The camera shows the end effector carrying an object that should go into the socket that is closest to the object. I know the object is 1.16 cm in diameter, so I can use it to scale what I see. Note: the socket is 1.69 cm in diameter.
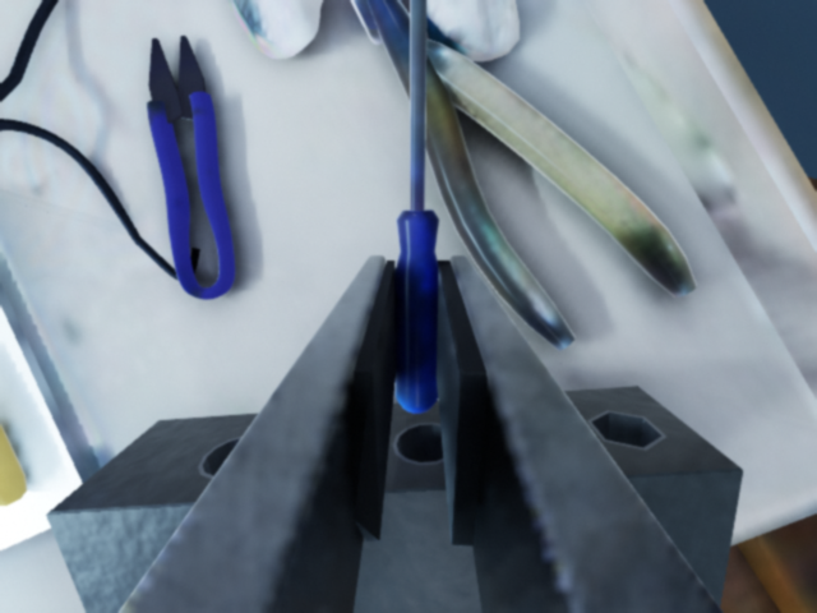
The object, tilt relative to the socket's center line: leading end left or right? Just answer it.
Left
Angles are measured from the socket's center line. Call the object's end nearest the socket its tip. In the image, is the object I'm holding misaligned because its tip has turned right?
No
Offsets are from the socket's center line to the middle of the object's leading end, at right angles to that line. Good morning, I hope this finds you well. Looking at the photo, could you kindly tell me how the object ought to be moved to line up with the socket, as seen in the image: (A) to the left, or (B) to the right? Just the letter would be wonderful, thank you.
B
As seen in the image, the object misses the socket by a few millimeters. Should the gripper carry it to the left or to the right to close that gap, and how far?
To the right, 2 mm
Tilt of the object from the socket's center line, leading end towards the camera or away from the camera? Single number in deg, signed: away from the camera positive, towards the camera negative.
5
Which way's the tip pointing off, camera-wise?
Away from the camera.
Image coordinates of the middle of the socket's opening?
(426, 441)
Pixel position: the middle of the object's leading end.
(417, 404)
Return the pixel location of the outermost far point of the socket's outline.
(425, 424)
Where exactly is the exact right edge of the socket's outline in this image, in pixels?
(457, 439)
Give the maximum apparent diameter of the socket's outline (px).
61 px
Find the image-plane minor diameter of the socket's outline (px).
37 px
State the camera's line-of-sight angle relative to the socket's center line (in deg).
55 degrees
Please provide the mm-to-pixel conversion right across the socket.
3.6
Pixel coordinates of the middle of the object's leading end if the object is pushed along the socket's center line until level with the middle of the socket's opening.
(420, 443)
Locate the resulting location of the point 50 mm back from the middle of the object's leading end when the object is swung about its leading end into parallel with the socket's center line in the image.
(399, 210)
